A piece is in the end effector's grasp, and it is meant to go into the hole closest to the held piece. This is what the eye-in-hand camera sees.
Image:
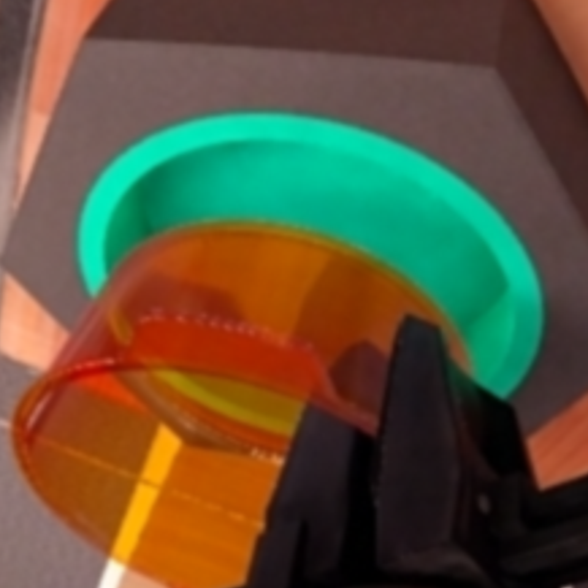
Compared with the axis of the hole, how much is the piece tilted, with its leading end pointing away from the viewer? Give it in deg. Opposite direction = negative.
0
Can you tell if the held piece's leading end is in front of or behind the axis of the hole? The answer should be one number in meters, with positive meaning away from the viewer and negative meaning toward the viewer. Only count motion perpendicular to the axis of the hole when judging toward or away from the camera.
0.0122
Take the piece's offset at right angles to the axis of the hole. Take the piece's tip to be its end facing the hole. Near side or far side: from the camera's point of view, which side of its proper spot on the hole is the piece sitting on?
Far side
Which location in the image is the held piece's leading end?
(285,353)
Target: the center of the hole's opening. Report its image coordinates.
(301,305)
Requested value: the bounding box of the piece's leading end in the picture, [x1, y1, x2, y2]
[111, 214, 470, 461]
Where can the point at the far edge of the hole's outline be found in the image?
(266,417)
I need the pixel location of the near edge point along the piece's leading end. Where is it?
(325,227)
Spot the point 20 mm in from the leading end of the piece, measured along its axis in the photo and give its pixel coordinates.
(259,431)
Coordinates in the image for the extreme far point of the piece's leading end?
(256,447)
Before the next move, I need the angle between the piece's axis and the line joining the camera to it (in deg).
52
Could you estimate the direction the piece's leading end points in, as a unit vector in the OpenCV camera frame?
[0.21, -0.71, 0.68]
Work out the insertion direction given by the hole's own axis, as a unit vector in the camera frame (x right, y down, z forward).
[0.20, -0.72, 0.67]
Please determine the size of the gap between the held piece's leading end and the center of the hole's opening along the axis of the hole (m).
0.0032
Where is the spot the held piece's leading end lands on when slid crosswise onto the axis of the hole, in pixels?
(298,317)
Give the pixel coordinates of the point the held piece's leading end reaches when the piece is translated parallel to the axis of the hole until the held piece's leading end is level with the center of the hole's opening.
(289,341)
